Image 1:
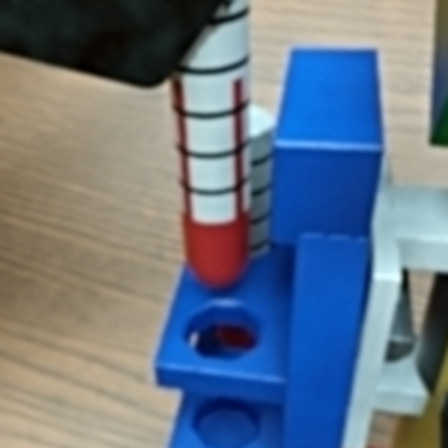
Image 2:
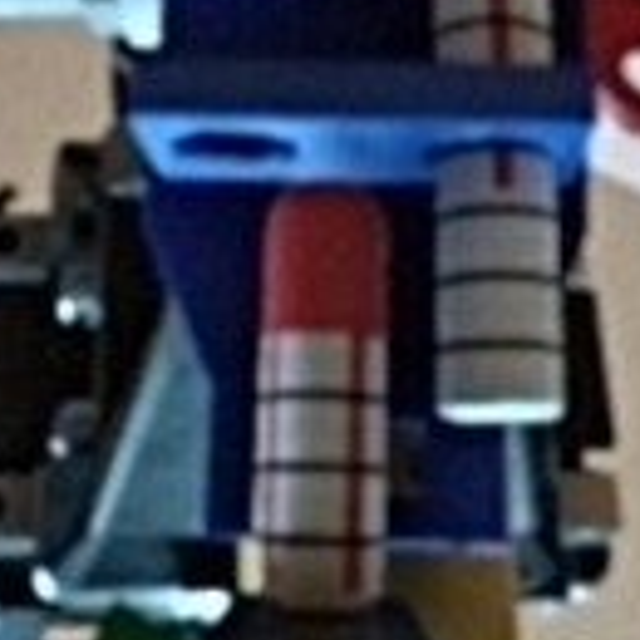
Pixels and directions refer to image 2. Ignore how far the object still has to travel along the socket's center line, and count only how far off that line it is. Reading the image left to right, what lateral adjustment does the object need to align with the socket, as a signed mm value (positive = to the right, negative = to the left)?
-7.2 mm
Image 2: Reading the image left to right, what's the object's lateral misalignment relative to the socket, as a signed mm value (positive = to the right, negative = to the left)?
+7.2 mm
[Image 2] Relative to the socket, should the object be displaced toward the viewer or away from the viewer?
Away from the viewer
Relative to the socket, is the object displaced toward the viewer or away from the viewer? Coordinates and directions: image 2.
Toward the viewer
